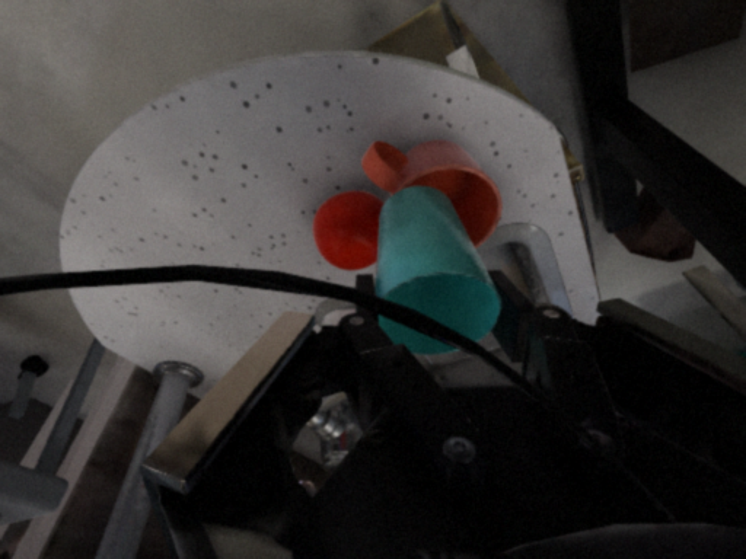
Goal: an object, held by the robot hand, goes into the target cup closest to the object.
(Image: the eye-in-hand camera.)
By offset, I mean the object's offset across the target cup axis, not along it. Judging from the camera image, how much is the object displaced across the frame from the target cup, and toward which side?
13.4 mm toward the left
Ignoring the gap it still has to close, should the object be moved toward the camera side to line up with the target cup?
No
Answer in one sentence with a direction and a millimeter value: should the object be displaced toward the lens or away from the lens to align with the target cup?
It should be displaced 6.4 mm away from the lens.
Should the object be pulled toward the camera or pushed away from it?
pushed
